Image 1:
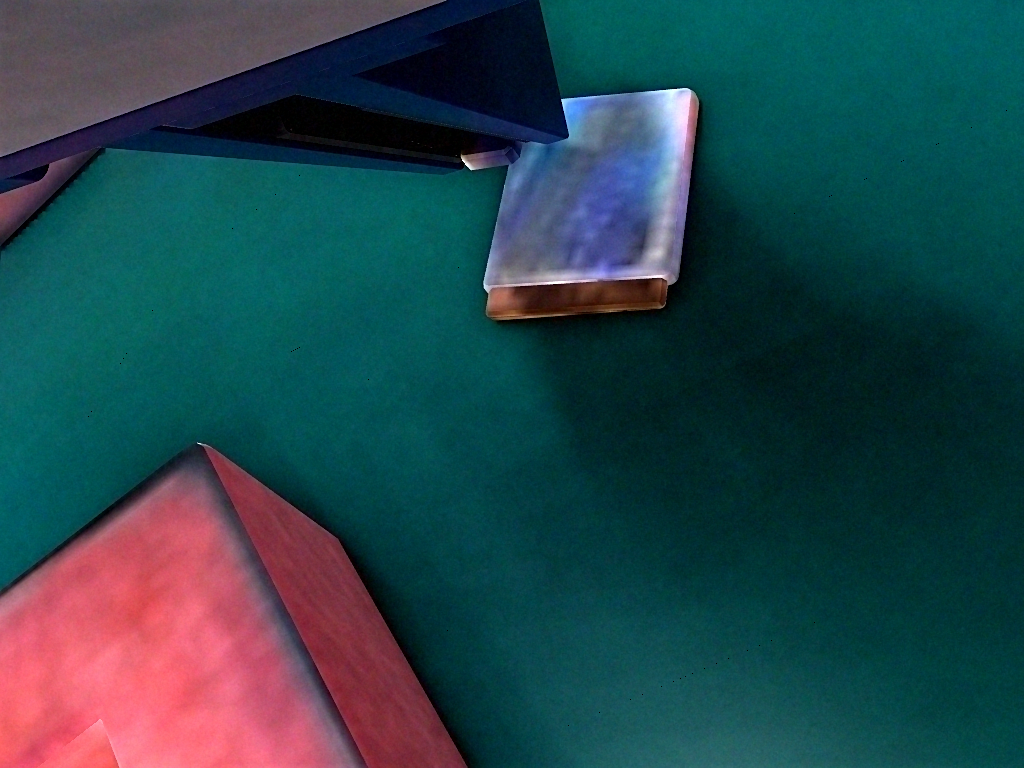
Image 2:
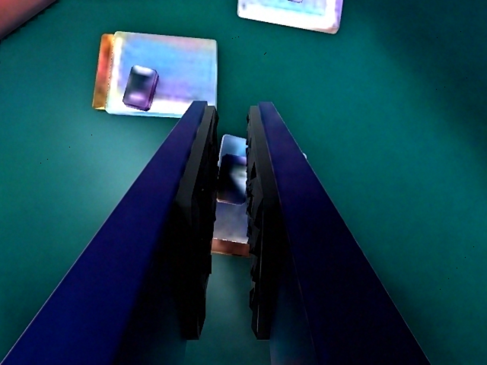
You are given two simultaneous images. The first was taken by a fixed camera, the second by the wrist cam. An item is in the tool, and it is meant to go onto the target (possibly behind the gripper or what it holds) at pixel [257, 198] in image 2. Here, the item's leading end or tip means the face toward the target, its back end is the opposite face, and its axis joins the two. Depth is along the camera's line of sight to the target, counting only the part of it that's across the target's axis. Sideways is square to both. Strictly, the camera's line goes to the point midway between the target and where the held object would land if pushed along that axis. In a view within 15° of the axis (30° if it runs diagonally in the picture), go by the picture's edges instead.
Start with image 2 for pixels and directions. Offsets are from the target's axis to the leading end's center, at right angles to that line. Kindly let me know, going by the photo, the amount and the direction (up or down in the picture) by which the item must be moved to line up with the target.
Down, 4 mm
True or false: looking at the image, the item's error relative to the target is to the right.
False
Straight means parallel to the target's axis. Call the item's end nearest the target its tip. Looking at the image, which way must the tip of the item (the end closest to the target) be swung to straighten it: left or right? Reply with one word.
left
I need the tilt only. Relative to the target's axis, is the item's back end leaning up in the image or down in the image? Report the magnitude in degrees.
1.8° up
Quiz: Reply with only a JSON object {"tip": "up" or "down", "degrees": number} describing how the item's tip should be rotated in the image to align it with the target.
{"tip": "up", "degrees": 1.8}
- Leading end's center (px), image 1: (500, 128)
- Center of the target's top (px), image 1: (586, 191)
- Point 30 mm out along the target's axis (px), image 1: (505, 60)
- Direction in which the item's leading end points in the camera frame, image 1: [0.43, 0.47, 0.77]
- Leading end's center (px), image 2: (233, 180)
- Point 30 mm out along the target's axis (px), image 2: (270, 190)
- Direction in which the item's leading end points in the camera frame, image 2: [-0.02, 0.14, 0.99]
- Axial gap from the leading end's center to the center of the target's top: 13 mm
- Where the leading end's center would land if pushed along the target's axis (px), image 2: (232, 184)
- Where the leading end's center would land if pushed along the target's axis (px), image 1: (535, 181)
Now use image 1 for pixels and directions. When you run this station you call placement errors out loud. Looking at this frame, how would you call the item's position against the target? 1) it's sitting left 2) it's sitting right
1
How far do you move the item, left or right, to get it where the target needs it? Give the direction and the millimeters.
6 mm right
